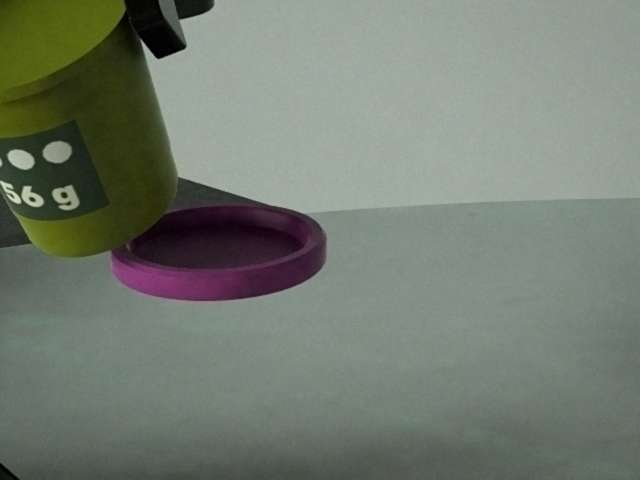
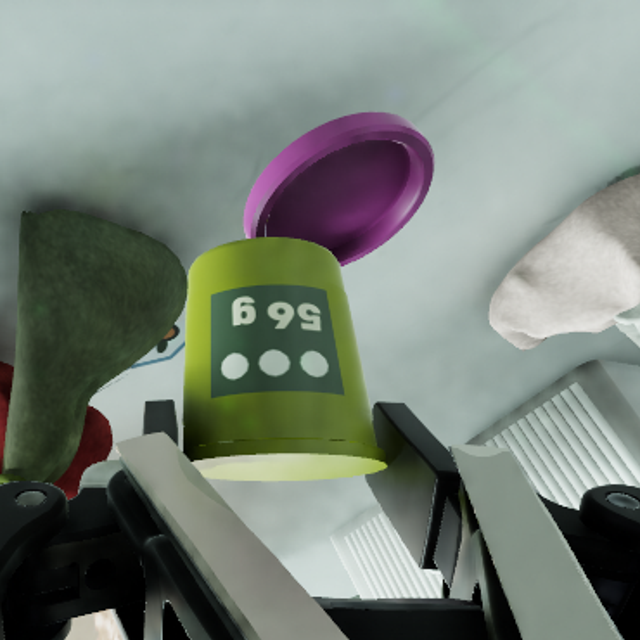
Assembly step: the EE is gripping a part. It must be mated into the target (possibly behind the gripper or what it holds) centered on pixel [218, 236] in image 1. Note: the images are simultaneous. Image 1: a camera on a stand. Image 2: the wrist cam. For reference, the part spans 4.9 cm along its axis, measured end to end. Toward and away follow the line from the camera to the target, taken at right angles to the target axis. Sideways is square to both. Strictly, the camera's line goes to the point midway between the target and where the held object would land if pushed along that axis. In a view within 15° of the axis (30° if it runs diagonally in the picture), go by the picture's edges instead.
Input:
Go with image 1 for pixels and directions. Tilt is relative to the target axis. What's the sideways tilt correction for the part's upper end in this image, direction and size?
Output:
Right, 18°
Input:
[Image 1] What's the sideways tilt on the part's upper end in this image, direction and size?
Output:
Left, 18°
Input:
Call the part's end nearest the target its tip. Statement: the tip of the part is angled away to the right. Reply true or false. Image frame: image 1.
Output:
true
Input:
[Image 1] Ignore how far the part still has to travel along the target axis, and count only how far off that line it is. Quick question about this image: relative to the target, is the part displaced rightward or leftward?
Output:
It's displaced leftward.
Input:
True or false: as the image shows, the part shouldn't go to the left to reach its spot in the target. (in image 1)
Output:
True
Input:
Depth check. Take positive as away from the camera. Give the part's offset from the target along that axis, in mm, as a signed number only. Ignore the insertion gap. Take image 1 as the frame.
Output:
-2
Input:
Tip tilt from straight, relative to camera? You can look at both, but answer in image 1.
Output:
17° away from the camera.
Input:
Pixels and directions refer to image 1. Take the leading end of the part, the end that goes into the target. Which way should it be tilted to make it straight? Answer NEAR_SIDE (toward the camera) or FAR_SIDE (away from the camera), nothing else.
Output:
NEAR_SIDE
